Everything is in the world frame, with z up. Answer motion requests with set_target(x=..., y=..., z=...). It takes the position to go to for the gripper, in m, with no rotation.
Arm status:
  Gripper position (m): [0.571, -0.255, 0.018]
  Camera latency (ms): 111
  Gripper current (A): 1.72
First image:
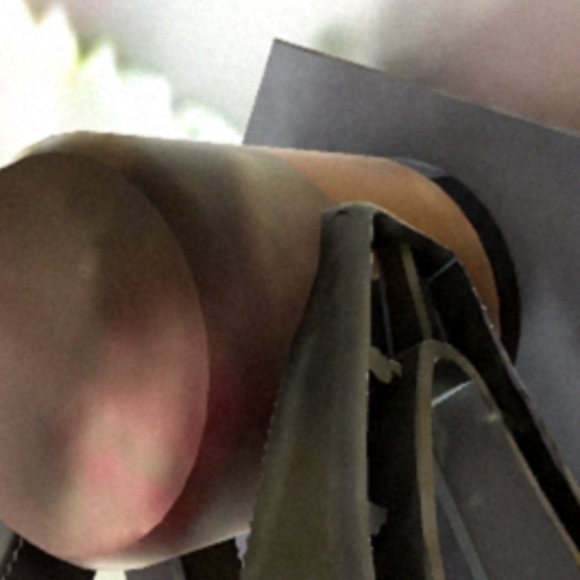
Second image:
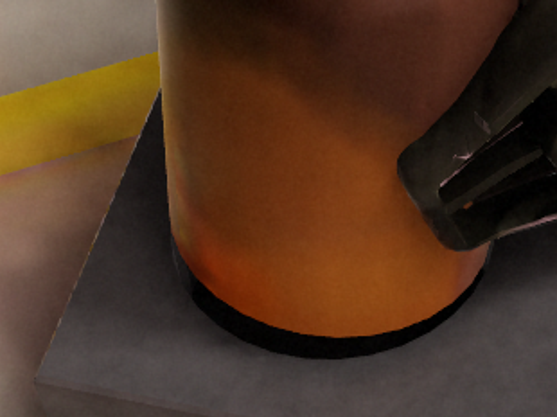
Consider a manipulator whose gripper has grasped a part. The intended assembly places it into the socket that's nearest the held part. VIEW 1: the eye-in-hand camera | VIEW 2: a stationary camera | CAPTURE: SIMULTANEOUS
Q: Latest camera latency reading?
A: 111 ms
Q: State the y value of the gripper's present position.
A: -0.255
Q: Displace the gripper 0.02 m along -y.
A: set_target(x=0.571, y=-0.275, z=0.018)
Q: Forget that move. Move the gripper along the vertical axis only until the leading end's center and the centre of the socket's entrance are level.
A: set_target(x=0.571, y=-0.255, z=0.015)
